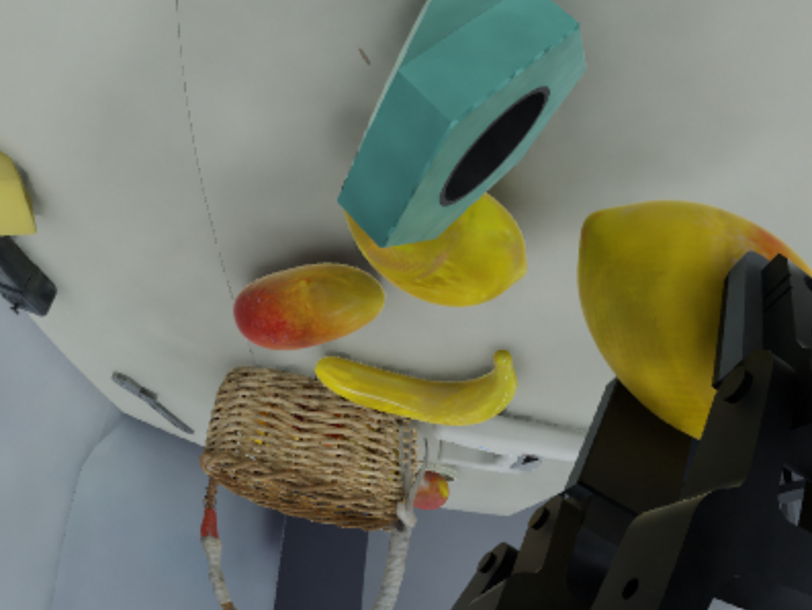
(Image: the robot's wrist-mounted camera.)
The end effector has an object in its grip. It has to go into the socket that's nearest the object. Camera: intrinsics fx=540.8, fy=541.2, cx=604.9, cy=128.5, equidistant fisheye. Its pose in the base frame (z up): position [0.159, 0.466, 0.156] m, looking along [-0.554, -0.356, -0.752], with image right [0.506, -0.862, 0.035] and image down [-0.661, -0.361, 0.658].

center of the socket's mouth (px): (496, 147)
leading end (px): (586, 217)
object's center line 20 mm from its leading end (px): (649, 271)
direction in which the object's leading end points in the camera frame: [-0.75, -0.62, 0.24]
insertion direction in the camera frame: [-0.75, -0.65, 0.10]
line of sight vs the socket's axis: 77 degrees
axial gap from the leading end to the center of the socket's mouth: 28.3 mm
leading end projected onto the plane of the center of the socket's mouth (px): (501, 140)
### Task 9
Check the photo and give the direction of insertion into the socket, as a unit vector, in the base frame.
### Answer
[0.00, 0.85, -0.53]
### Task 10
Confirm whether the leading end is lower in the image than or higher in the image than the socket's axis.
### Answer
higher
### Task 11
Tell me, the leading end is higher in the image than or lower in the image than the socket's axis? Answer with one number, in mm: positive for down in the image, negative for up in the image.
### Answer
-2.2
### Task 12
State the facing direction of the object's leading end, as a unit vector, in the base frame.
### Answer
[-0.10, 0.78, -0.62]
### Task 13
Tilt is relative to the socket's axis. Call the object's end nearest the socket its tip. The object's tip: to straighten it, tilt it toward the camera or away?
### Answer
Toward, by 9°.
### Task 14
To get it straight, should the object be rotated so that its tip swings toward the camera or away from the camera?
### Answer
Toward the camera
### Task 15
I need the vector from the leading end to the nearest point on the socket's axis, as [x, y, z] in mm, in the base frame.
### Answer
[-2.0, 0.6, 1.0]
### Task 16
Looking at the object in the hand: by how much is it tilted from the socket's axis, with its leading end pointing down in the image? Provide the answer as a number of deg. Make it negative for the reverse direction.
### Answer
0
